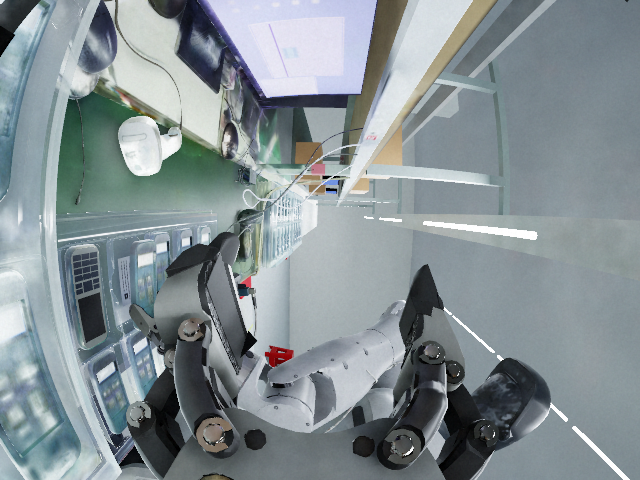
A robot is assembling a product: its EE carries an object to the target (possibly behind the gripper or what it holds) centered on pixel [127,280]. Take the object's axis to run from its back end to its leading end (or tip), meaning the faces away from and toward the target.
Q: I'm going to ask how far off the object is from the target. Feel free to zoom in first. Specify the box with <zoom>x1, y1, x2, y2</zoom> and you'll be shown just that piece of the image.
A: <zoom>70, 210, 220, 360</zoom>
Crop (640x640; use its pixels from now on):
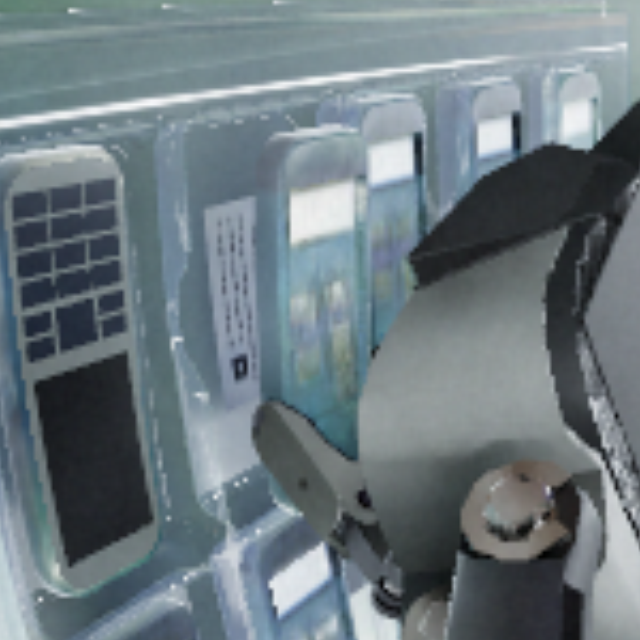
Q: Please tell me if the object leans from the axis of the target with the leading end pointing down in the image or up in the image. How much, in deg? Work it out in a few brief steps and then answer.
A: Leading end at (301, 317)
10 mm back along its center line: (324, 323)
If it were straight, that would be at (324, 320)
The difference has a component of 2.3 px down in the image
At about 3.01 px/mm, that's 2.3 / 3.01 = 0.8 mm
Its back end leans asin(0.8 / 10) = 5° that way, so its leading end points up in the image
Answer: 5 degrees up
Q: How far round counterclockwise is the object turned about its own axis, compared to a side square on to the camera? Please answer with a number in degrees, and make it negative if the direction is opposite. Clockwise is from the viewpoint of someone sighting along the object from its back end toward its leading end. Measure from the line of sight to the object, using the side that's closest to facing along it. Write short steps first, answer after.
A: Across its leading end, its midline runs from (301, 129) to (312, 490)
Square to the camera, that would run from (340, 135) to (273, 502)
So it's rolled about 21° counterclockwise
Answer: +21
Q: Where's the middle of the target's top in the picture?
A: (243, 301)
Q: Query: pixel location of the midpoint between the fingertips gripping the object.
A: (304, 379)
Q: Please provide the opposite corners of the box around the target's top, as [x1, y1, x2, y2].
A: [203, 192, 283, 413]
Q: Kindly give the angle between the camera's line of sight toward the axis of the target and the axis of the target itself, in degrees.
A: 49
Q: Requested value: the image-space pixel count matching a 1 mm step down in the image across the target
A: 2.9
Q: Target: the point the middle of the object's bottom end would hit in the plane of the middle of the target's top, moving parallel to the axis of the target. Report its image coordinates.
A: (234, 308)
